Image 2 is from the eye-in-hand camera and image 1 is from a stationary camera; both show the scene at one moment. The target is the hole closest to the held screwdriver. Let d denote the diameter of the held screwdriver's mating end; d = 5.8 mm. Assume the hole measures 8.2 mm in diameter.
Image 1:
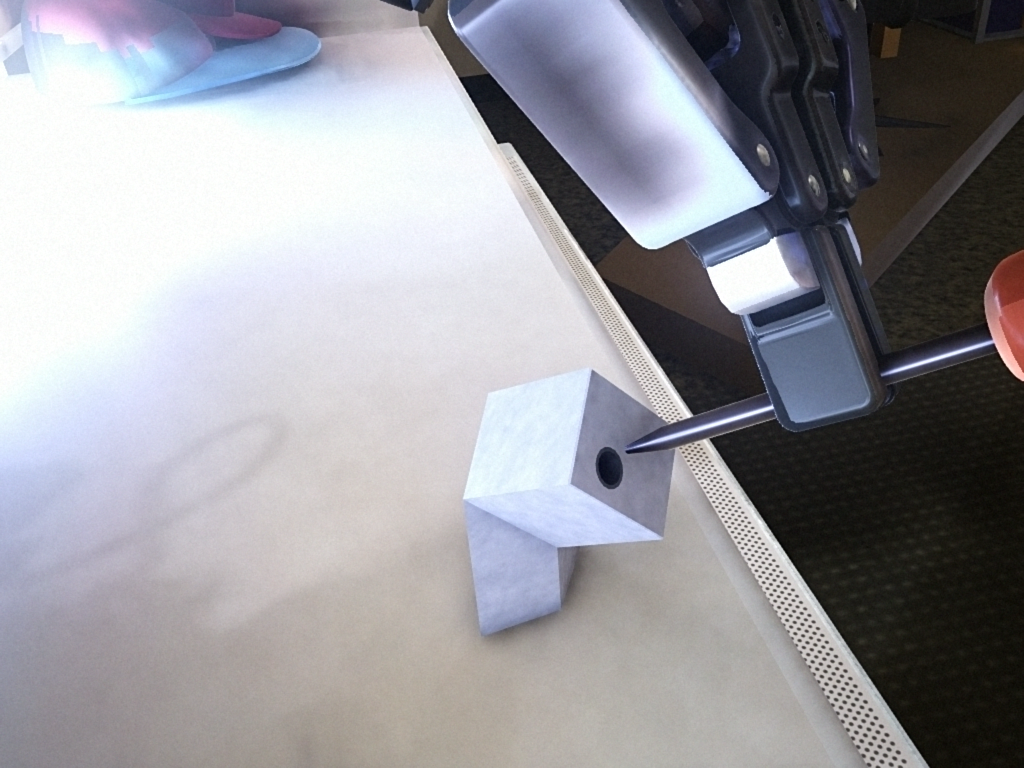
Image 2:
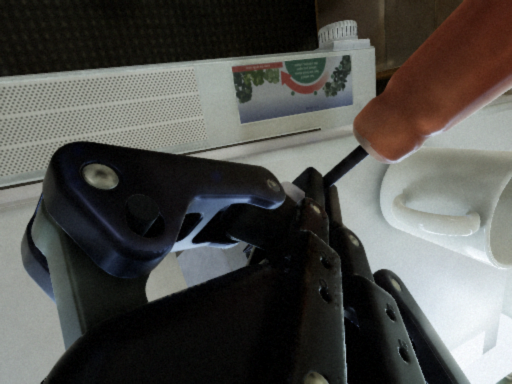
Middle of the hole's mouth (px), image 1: [609, 468]
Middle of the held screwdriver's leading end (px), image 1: [627, 450]
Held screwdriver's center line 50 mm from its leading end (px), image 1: [813, 392]
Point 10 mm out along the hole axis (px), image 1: [642, 463]
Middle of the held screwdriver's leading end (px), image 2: [244, 251]
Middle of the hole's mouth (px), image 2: [252, 257]
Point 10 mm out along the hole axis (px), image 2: [263, 248]
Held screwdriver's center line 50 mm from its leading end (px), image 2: [303, 201]
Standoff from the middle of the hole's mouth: 1.4 mm
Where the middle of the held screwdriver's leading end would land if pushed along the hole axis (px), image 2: [242, 252]
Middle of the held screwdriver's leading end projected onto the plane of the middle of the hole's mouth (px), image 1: [622, 450]
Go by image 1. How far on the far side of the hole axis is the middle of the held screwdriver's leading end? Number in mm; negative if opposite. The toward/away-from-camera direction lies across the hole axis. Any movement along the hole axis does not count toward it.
+6.2
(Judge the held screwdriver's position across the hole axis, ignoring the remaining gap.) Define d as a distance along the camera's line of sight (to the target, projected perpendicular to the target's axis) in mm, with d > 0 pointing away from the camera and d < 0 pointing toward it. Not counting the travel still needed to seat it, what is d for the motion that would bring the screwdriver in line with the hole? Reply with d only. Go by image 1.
-6.2
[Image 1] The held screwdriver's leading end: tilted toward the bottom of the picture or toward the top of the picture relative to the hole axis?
Down
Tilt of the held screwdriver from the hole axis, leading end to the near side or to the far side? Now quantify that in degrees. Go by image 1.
Near side, 1 degree
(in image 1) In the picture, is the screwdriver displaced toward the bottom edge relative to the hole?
No
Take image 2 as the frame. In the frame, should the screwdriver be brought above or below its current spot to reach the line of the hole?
Below
